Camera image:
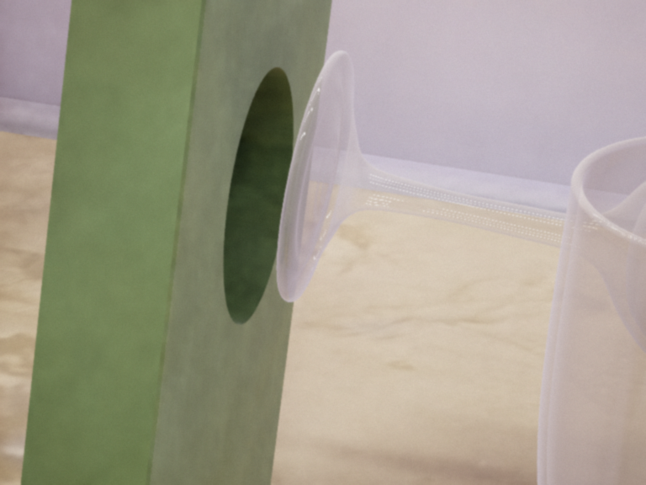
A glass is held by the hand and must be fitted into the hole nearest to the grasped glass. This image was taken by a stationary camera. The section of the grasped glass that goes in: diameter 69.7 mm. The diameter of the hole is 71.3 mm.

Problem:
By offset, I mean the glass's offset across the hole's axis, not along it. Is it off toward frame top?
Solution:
Yes
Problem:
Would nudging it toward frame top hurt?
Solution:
Yes
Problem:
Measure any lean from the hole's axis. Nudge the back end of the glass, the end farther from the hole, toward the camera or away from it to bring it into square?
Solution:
Toward the camera
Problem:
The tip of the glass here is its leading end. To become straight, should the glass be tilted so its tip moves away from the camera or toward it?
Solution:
It should be tilted so its tip moves away from the camera.
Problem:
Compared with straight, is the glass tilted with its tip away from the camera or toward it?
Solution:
It's tilted with its tip toward the camera.
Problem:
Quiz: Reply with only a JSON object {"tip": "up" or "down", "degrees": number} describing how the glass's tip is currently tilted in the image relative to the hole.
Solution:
{"tip": "up", "degrees": 4}
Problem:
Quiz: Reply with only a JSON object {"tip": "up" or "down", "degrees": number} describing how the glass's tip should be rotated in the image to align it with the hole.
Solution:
{"tip": "down", "degrees": 4}
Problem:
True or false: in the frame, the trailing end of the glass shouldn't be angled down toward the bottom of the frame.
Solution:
True
